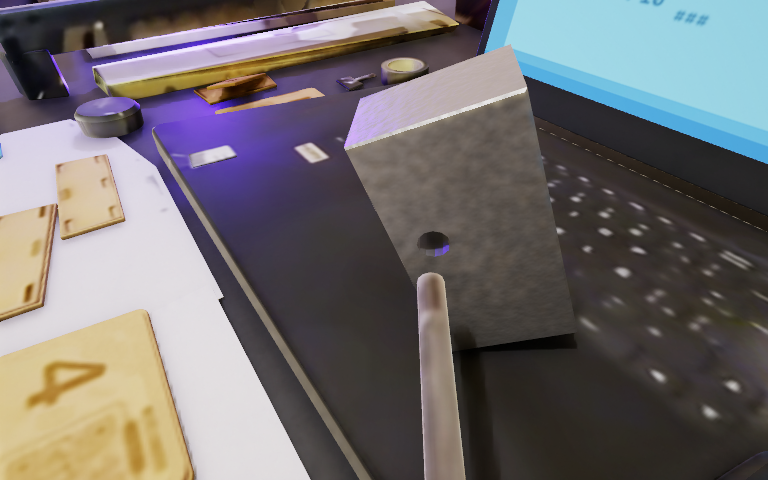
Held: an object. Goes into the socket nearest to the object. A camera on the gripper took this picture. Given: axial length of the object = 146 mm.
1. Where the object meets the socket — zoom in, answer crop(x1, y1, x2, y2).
crop(330, 180, 510, 360)
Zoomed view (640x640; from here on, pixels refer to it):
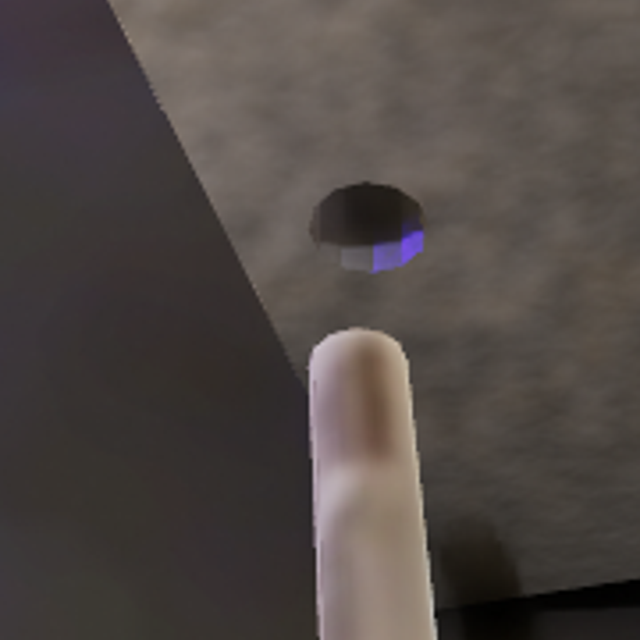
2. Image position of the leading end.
[357, 363]
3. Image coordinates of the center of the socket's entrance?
[368, 228]
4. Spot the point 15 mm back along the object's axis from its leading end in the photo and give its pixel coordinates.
[368, 507]
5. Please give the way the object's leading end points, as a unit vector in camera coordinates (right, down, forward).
[0.03, -0.64, 0.76]
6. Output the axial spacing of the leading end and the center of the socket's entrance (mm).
16.8 mm
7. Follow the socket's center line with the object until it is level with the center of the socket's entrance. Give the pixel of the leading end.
[360, 228]
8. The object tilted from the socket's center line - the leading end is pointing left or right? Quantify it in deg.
left, 4 degrees
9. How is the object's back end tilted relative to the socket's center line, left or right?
right
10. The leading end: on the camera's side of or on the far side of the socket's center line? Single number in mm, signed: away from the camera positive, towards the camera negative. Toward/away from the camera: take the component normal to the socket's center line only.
0.0
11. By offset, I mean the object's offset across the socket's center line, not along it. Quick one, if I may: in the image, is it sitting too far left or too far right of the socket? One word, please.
left
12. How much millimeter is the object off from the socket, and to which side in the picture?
0.7 mm to the left
